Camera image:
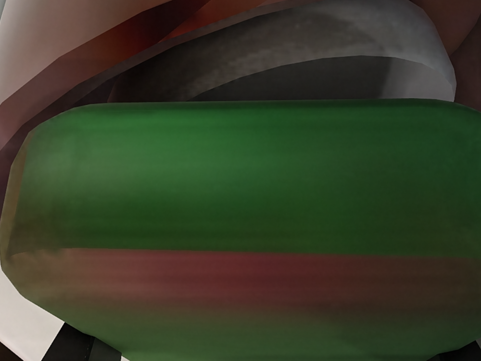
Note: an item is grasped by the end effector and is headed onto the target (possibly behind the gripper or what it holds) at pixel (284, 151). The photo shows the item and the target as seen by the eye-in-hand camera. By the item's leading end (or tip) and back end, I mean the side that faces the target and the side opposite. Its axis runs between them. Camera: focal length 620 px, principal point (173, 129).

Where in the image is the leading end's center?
(263, 234)

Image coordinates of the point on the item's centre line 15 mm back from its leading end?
(263, 352)

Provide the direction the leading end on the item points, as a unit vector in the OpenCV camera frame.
[0.06, -0.89, 0.45]

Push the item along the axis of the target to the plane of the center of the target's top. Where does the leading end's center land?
(245, 160)

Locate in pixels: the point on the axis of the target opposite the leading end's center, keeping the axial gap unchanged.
(304, 224)

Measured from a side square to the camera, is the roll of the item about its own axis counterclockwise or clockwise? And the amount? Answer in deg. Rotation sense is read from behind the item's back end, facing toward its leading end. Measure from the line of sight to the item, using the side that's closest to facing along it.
counterclockwise, 1.0°

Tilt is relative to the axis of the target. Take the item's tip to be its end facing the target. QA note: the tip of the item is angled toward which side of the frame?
Right

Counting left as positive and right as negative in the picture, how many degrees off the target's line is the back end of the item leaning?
12.8°

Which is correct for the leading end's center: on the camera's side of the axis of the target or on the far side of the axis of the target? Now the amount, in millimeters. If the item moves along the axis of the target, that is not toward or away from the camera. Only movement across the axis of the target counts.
far side, 0.1 mm

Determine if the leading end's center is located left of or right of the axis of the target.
left
